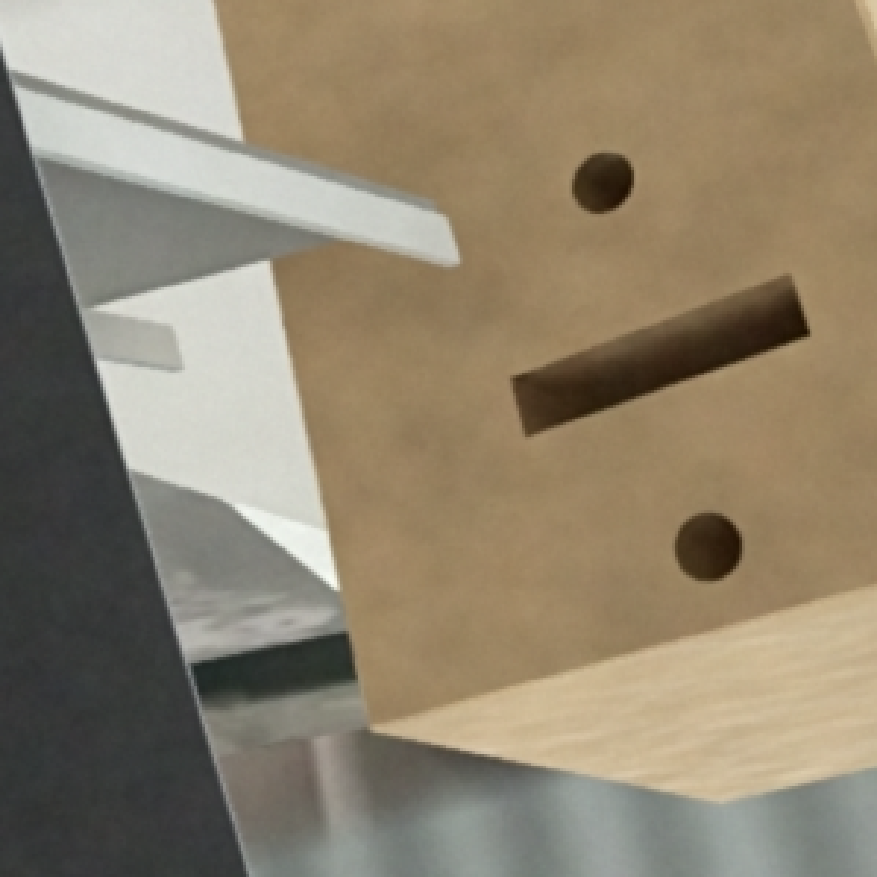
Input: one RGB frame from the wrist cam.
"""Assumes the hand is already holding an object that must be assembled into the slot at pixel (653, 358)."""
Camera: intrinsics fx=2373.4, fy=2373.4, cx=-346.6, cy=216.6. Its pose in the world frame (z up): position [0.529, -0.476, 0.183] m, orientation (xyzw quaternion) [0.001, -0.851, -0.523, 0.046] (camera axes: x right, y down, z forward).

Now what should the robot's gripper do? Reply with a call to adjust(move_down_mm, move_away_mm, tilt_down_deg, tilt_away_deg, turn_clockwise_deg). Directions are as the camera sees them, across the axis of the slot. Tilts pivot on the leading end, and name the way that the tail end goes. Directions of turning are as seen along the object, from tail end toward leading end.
adjust(-4.6, -4.2, -4, 9, 0)
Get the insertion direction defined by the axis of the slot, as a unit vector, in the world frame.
[-0.78, 0.63, 0.00]
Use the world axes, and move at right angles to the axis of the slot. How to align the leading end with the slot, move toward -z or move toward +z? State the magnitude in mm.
-z, 0.6 mm
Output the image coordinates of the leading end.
[303, 291]
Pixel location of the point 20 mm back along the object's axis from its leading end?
[125, 250]
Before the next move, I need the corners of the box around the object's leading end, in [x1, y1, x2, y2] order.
[167, 209, 453, 372]
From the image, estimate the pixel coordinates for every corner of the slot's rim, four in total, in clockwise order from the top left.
[509, 378], [790, 272], [811, 336], [525, 438]
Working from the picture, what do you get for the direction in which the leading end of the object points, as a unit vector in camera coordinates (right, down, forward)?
[0.68, 0.13, 0.72]
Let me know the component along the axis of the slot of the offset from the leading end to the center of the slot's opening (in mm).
31.9 mm
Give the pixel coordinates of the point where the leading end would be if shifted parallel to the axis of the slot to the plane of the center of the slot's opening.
[571, 397]
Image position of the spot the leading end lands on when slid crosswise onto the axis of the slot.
[390, 242]
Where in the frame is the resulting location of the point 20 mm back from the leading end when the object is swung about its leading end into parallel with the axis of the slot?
[94, 207]
